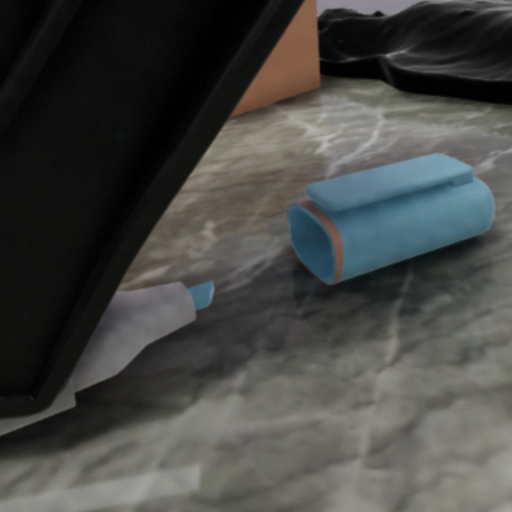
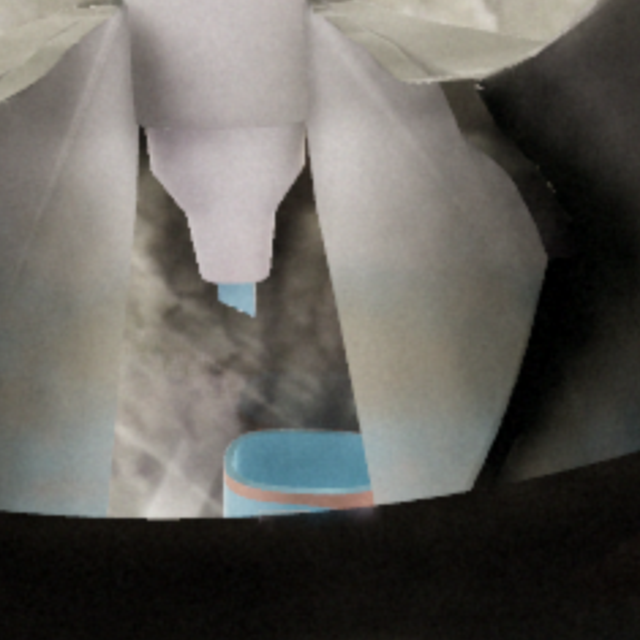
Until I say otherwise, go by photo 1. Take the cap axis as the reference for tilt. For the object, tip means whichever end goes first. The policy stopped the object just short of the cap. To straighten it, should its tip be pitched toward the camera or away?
Its tip should be pitched toward the camera.
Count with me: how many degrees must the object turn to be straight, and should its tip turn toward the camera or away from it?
3 degrees, toward the camera.
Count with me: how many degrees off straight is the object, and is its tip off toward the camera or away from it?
3 degrees, away from the camera.
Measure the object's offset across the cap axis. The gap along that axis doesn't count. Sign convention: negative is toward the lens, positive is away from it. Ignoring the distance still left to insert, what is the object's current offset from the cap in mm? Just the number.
-8.4
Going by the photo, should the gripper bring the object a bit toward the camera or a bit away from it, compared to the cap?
A bit away from the camera, 8.4 mm.
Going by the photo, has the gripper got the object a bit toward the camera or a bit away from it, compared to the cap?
A bit toward the camera, 8.4 mm.
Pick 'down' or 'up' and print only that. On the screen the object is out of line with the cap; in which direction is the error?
down
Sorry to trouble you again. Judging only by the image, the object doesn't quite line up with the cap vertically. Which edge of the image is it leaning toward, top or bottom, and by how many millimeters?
Bottom, 3.4 mm
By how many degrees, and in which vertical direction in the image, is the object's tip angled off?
2° up
